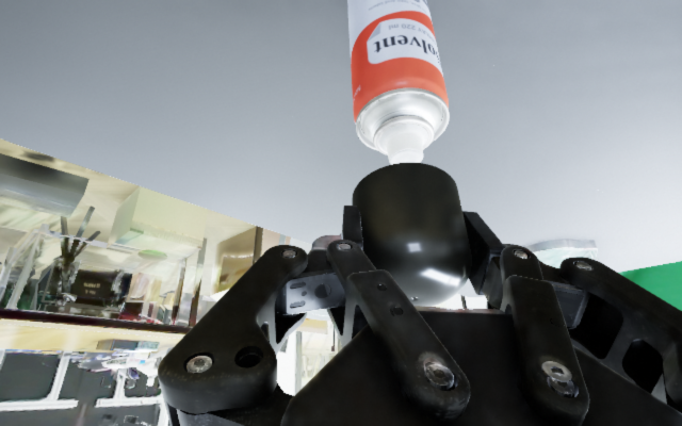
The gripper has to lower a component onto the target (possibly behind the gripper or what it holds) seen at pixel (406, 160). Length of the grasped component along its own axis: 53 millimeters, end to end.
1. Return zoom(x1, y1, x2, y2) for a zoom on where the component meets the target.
zoom(260, 130, 490, 360)
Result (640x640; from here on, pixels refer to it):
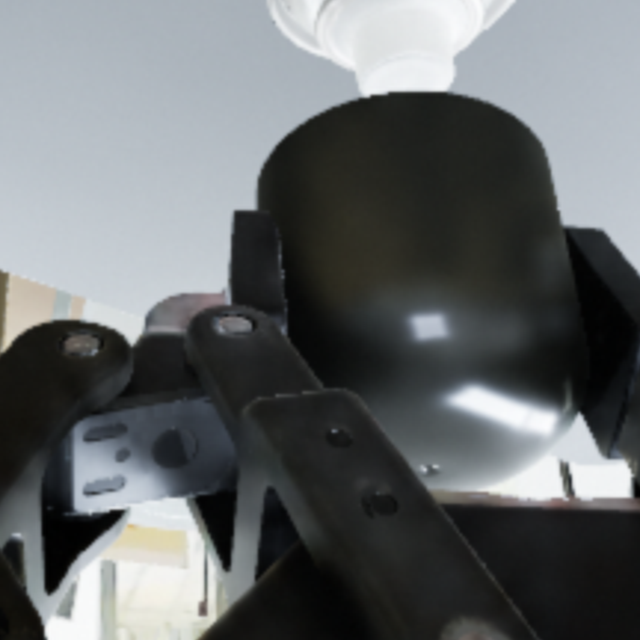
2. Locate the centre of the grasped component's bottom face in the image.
(400, 194)
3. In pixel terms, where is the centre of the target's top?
(406, 84)
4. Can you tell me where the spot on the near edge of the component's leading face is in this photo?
(386, 91)
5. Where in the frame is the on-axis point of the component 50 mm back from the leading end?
(426, 450)
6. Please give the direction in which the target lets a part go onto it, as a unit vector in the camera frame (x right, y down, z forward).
[-0.03, -0.90, 0.44]
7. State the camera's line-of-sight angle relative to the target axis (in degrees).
56°
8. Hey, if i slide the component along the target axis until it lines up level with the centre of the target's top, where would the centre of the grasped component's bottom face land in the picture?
(388, 95)
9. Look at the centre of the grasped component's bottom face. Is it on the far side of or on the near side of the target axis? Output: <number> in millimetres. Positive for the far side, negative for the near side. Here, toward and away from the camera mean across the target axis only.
2.9
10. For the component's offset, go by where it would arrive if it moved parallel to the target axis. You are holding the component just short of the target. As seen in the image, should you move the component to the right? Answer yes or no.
Yes
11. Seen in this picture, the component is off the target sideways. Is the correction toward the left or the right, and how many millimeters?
Toward the right, 3.5 mm
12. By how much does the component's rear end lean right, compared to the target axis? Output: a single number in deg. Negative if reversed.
-1
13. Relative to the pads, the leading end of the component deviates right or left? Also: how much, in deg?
0°
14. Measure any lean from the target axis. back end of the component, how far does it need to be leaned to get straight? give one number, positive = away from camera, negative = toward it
+12°
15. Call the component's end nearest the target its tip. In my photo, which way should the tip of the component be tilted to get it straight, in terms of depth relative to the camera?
Toward the camera
